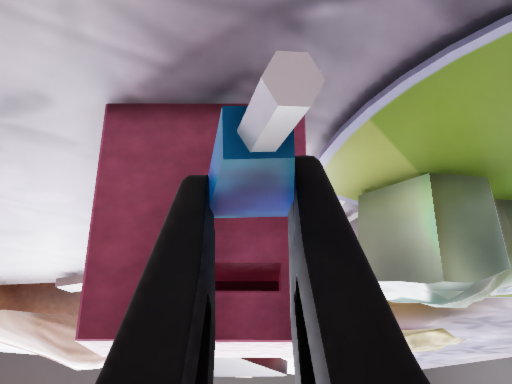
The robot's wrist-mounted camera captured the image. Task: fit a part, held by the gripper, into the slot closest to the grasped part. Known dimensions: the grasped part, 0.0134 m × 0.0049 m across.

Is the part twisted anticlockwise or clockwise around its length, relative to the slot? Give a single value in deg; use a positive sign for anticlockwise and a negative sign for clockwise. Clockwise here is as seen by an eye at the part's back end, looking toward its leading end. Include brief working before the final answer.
Across its leading end, its midline runs from [205, 202] to [292, 202]
Matched to the slot, that would run from [205, 201] to [292, 203]
So it's rolled about 1° anticlockwise
Answer: +1

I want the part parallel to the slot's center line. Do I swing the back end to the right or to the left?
left

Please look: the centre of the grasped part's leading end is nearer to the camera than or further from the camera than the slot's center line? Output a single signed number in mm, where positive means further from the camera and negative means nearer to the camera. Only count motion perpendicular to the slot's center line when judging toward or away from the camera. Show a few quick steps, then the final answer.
Leading end at [249, 202], slot at [245, 276]
Gap along the axis ≈ 30.5 mm
Pushed straight in, it lands at [252, 260]
Its miss has a component of 15.4 px further from the camera
Scale that way ≈ 4.78 px/mm
Offset = 15.4 / 4.78 = 3.2 mm
Answer: +3.2

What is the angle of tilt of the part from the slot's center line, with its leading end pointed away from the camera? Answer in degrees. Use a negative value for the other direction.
+14

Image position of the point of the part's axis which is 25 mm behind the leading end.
[256, 167]

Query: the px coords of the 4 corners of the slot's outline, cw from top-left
[210, 262], [280, 262], [281, 290], [209, 290]

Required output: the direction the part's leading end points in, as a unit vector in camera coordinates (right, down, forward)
[-0.04, 0.17, 0.98]

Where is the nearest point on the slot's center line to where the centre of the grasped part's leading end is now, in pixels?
[240, 222]

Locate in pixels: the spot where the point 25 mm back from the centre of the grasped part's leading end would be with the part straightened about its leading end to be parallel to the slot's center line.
[244, 118]
